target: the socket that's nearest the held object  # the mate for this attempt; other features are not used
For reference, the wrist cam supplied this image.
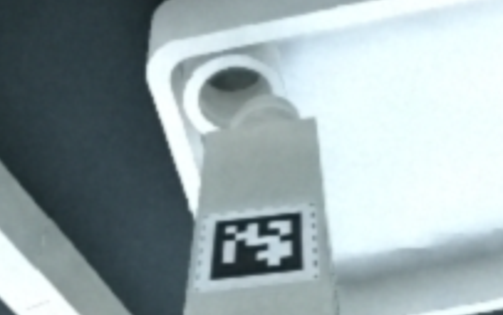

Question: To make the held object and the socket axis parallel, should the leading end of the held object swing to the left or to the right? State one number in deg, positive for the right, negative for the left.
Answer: -4
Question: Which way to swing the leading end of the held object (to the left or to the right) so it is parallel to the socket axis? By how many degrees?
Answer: Left, 4°
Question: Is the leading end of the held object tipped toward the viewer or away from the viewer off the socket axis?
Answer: Away
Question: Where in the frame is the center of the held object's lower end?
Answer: [268, 121]
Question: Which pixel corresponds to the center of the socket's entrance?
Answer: [236, 100]
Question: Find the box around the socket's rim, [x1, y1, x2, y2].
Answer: [198, 67, 274, 132]
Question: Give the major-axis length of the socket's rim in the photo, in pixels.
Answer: 76 px
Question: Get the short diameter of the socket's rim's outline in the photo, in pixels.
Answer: 64 px
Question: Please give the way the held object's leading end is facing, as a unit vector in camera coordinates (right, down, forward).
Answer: [-0.03, -0.58, 0.81]
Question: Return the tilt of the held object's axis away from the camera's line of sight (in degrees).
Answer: 31°
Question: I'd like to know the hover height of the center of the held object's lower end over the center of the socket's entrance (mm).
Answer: 13 mm
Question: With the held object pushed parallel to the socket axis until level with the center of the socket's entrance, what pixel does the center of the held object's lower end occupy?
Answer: [266, 100]
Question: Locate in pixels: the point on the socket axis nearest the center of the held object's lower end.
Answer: [238, 122]
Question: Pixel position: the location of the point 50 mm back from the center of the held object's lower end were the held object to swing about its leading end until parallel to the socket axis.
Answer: [282, 229]
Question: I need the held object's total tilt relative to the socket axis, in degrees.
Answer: 5°
